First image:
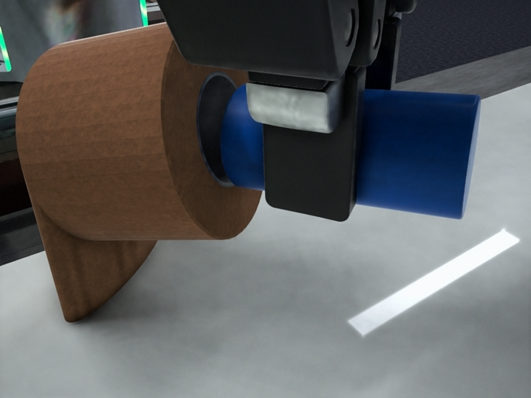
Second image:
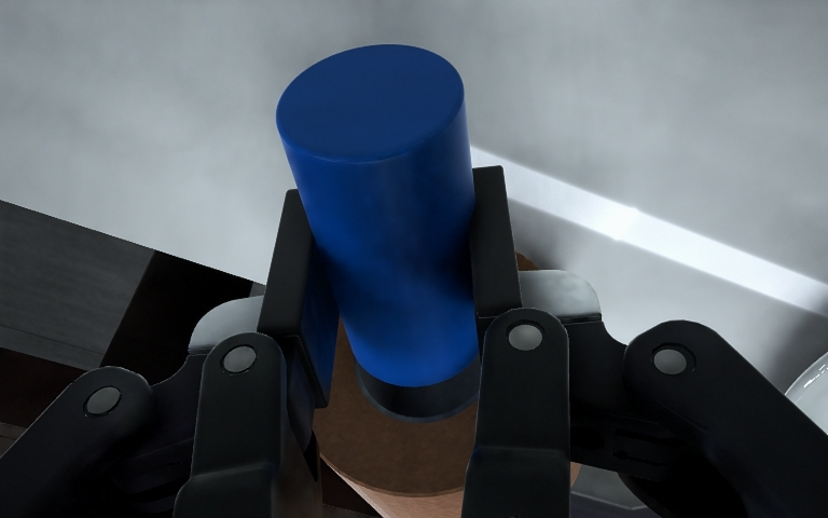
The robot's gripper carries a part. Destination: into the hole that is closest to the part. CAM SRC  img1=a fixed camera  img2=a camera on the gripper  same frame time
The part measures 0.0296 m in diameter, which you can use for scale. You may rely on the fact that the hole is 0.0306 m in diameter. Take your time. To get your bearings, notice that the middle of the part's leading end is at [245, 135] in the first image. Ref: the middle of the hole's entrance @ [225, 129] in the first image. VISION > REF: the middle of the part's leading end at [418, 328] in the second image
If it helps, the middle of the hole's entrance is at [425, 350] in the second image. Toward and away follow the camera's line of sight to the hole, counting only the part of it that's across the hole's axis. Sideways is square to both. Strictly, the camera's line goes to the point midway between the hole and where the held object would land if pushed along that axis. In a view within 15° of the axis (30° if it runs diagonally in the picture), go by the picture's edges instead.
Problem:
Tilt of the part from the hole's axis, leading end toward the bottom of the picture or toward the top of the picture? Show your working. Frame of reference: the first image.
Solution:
Leading end at [245, 135]
50 mm back along its center line: [426, 153]
If it were straight, that would be at [428, 118]
The difference has a component of 34.3 px toward the bottom of the picture
At about 4.07 px/mm, that's 34.3 / 4.07 = 8.4 mm
Its back end leans asin(8.4 / 50) = 10° that way, so its leading end points toward the top of the picture
Final answer: Up

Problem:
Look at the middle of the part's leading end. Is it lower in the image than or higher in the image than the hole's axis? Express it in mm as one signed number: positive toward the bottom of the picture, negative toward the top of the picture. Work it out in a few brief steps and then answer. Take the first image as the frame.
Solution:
Leading end at [245, 135], hole at [225, 129]
Gap along the axis ≈ 5.4 mm
Pushed straight in, it lands at [228, 137]
Its miss has a component of 7.8 px toward the bottom of the picture
Scale that way ≈ 3.49 px/mm
Offset = 7.8 / 3.49 = 2.2 mm
Final answer: 2.2

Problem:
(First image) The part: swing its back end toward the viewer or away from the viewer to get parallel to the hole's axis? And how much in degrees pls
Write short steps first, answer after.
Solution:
If it were straight, the part would be seen about 66° from end-on
It's seen about 63° from end-on
Its back end leans 66 - 63 = 3° toward the viewer, so its leading end points away from the viewer
Final answer: 3 deg away

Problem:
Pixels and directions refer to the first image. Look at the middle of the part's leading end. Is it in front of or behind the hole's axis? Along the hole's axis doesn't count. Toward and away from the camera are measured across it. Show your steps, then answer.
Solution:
The first image: leading end at [245, 135], hole at [225, 129]
The second image: leading end at [418, 328], hole at [425, 350]
Let g be the gap along the axis, d the offset away from the first image's camera, and s the offset downward in the first image
s ≈ 2.2 mm
In the first image it looks 5.4 mm out along the axis: 0.89 g + 0.45 d = 5.4
In the second image it looks 0.7 mm across the axis (right is positive): -0.7 d + 0.71 s = 0.7
Solving: g = 5.4 mm, d = 1.2 mm
Final answer: Behind

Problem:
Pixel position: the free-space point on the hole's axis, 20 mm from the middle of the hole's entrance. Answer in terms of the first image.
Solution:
[291, 123]

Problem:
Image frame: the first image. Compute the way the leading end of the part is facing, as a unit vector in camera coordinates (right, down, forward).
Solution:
[-0.90, -0.14, 0.41]

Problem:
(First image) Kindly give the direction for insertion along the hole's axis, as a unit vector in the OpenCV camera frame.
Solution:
[-0.92, 0.04, 0.38]

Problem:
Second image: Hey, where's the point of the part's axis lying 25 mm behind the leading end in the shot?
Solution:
[401, 250]

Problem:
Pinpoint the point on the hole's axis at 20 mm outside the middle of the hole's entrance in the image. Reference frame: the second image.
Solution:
[402, 305]

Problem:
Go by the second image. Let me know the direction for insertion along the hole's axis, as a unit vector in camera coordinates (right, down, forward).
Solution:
[0.25, 0.54, 0.80]

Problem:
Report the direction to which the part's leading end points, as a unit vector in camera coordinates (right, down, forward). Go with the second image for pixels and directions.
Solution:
[0.13, 0.66, 0.74]

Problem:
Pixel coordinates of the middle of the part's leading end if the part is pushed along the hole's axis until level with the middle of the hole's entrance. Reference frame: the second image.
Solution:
[424, 340]

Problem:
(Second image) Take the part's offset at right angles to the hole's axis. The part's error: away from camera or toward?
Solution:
Away from the camera.

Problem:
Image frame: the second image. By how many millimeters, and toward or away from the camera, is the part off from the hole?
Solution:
2.4 mm away from the camera.

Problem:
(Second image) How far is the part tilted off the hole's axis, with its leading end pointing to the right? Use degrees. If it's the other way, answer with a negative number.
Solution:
-9
